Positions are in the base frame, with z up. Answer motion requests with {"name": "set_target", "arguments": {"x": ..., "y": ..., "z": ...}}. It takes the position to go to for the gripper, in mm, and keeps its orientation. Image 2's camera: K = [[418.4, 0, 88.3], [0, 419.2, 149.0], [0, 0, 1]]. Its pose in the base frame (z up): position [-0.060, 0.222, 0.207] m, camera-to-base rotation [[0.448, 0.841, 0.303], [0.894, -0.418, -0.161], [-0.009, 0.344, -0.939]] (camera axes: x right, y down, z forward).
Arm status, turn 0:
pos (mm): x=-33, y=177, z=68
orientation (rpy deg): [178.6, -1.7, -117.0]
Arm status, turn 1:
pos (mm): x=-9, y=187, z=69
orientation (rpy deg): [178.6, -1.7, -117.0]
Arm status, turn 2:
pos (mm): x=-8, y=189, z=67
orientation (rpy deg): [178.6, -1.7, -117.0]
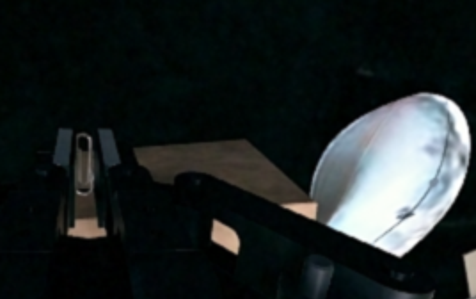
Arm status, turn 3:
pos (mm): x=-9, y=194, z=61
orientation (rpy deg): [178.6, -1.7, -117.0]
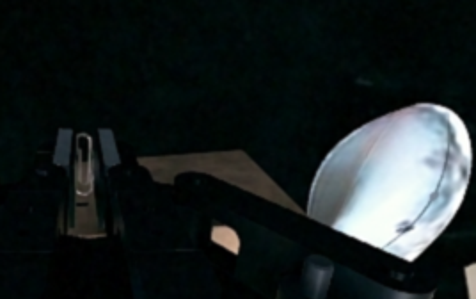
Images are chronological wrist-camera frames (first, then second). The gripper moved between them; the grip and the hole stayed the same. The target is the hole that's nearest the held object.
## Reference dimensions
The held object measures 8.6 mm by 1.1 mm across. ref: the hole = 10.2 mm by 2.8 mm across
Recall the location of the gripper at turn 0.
x=-33, y=177, z=68
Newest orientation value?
[178.6, -1.7, -117.0]
